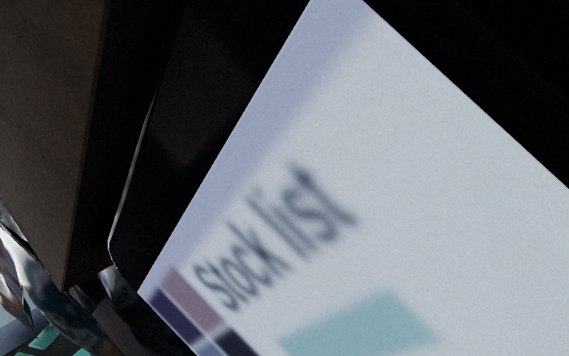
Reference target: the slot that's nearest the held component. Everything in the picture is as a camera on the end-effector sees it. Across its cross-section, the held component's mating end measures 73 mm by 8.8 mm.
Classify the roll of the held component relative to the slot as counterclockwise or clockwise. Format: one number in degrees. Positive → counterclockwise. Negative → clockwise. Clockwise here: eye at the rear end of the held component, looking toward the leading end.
1
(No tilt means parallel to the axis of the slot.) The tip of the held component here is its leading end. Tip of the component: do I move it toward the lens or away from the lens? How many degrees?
Away from the lens, 4°
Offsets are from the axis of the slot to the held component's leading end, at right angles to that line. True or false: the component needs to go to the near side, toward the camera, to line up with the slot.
False
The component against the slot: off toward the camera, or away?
toward the camera
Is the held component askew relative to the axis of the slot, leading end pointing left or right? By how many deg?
left, 7 degrees
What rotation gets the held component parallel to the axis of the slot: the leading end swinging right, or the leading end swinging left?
right
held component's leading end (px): [152, 142]
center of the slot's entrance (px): [146, 140]
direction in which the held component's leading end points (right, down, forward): [-0.71, -0.70, 0.06]
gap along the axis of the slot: 2.2 mm
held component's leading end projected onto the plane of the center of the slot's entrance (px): [144, 131]
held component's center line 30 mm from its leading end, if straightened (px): [277, 304]
